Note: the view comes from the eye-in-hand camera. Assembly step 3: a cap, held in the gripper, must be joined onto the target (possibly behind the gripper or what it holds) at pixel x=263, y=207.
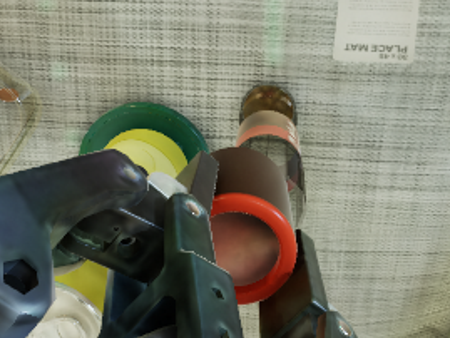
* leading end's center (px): (236, 194)
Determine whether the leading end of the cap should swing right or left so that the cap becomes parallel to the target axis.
right
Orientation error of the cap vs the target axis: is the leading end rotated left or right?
left
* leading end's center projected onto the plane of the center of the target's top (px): (238, 186)
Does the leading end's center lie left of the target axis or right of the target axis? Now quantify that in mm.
left, 10.9 mm
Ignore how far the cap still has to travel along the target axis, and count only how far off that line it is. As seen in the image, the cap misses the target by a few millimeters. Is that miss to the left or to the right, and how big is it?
To the left, 10.9 mm
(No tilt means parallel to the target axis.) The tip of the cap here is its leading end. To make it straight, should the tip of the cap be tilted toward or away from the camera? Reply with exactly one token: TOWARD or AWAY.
TOWARD
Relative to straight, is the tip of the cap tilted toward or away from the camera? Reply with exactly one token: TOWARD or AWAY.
AWAY
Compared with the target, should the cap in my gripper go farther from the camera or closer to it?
It should go farther from the camera.
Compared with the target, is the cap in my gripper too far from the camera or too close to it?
It's too close to the camera.
